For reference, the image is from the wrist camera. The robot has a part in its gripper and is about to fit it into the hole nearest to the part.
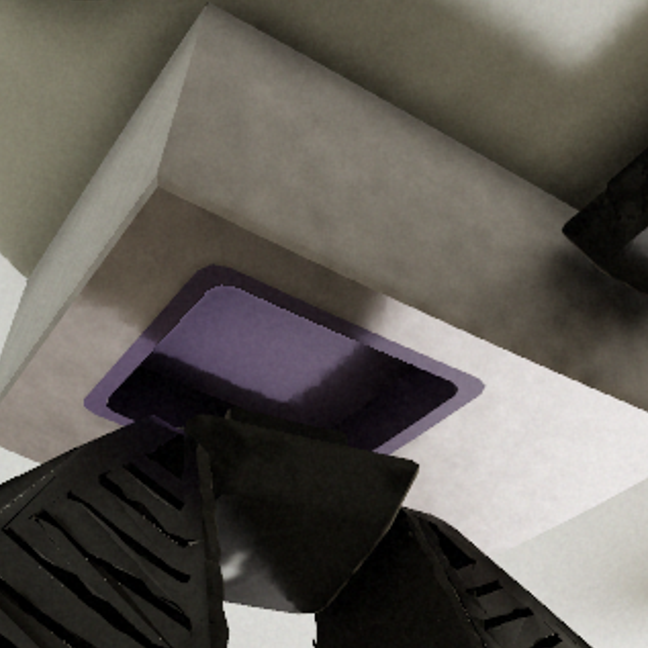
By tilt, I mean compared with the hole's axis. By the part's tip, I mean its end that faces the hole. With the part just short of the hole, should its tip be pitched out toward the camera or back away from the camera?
Out toward the camera
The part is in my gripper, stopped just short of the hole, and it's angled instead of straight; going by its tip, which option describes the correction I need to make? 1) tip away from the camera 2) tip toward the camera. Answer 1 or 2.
2
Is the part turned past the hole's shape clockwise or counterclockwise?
counterclockwise
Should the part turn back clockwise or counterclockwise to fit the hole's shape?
clockwise
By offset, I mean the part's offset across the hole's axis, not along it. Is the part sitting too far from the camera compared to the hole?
No
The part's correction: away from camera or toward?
Away from the camera.
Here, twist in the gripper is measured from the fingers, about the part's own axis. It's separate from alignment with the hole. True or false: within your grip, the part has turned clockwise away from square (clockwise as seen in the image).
False
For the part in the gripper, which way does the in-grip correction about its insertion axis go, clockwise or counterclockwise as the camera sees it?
clockwise
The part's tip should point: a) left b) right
b
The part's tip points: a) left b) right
a
